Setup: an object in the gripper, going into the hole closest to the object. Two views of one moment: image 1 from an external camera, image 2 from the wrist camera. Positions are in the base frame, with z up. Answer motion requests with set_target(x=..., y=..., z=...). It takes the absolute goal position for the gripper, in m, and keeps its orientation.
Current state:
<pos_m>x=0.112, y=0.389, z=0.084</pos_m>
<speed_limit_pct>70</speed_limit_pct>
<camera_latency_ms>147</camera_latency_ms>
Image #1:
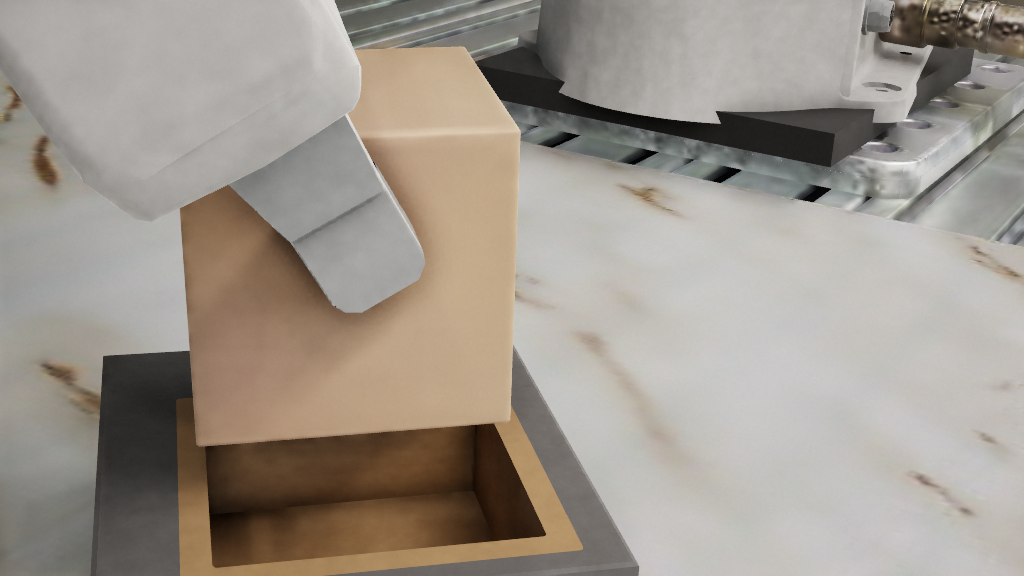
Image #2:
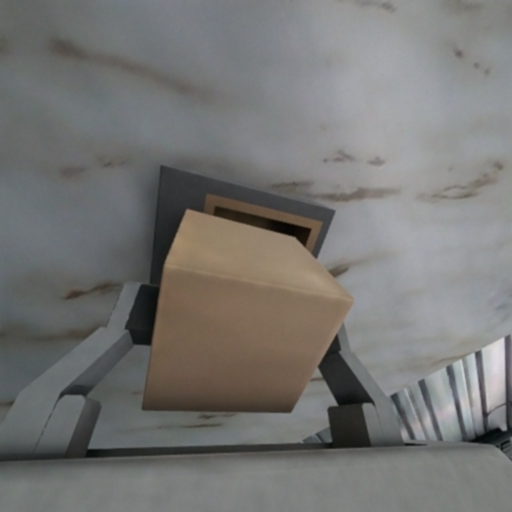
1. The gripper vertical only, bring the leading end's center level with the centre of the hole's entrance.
set_target(x=0.112, y=0.389, z=0.068)
